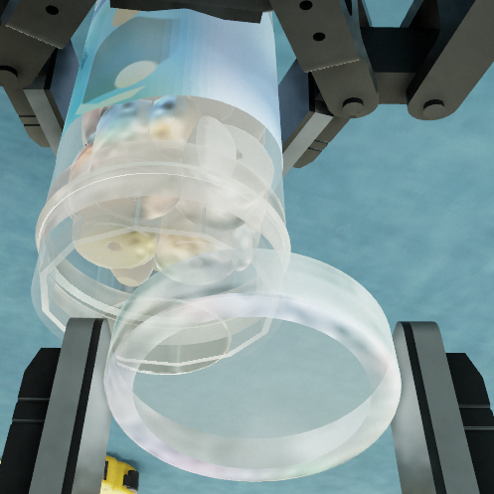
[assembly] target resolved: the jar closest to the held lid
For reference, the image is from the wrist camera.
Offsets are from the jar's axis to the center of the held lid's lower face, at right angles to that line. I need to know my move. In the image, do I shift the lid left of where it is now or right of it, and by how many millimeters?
Left of it, 19.5 mm
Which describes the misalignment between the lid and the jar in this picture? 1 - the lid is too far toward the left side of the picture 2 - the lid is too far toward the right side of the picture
2
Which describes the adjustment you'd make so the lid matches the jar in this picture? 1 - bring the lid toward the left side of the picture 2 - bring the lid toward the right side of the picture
1
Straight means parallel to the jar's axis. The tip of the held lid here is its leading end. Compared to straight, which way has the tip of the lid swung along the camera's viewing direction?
Away from the camera
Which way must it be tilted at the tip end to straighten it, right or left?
left
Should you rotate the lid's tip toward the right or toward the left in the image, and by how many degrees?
Toward the left, 2°
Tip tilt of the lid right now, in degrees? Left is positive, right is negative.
-2°
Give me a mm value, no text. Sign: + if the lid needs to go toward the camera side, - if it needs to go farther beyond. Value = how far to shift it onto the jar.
2.9
